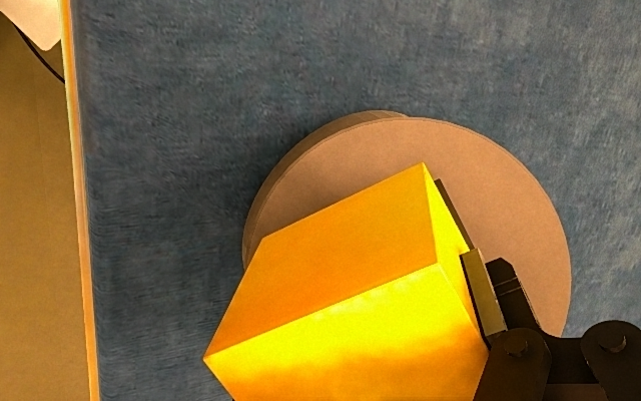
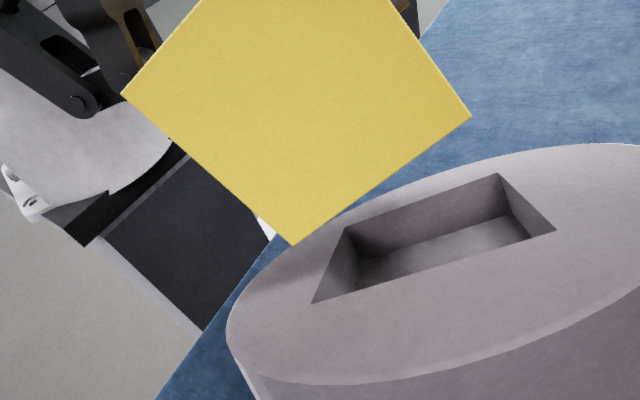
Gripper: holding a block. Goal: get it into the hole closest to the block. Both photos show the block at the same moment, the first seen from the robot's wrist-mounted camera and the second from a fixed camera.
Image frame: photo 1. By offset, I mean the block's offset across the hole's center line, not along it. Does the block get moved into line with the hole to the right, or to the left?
right
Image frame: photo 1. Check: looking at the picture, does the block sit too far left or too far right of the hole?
Too far left
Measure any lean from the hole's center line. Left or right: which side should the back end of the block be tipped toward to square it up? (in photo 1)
Right
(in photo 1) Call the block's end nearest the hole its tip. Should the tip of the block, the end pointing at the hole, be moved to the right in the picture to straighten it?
No
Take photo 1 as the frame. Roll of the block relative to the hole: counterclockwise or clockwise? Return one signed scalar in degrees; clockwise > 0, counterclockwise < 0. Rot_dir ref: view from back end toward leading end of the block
-1
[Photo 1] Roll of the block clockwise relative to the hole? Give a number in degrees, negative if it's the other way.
-1
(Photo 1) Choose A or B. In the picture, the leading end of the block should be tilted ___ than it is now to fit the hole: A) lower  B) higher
A
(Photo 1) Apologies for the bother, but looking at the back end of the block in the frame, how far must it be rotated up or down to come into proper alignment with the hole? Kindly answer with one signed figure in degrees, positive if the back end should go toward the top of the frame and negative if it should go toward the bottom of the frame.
+23°
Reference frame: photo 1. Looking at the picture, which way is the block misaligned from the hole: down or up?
Up
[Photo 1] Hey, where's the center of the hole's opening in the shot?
(405, 280)
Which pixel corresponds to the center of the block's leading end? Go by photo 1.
(380, 273)
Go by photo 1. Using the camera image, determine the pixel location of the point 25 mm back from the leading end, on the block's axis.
(379, 311)
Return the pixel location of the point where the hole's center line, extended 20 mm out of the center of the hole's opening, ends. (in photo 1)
(411, 288)
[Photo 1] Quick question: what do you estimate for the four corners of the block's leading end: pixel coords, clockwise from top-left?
(262, 237), (422, 161), (500, 308), (347, 363)
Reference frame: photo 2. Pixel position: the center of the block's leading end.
(365, 145)
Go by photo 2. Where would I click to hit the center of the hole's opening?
(418, 228)
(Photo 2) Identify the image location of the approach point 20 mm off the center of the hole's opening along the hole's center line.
(397, 177)
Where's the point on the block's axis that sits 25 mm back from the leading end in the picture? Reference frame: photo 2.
(322, 96)
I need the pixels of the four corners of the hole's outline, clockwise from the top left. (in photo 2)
(345, 226), (497, 172), (557, 230), (309, 304)
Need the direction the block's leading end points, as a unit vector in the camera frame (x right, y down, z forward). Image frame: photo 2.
[0.66, 0.65, 0.37]
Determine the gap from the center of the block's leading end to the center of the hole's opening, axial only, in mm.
34
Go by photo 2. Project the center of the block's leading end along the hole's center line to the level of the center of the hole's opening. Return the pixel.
(397, 222)
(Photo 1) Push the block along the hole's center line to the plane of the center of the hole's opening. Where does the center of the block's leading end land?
(375, 261)
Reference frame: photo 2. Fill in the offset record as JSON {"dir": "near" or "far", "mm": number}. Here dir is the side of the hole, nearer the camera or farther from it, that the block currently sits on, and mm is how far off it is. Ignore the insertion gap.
{"dir": "far", "mm": 15}
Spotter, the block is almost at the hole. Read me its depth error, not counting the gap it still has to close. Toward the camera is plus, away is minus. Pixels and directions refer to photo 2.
-15 mm
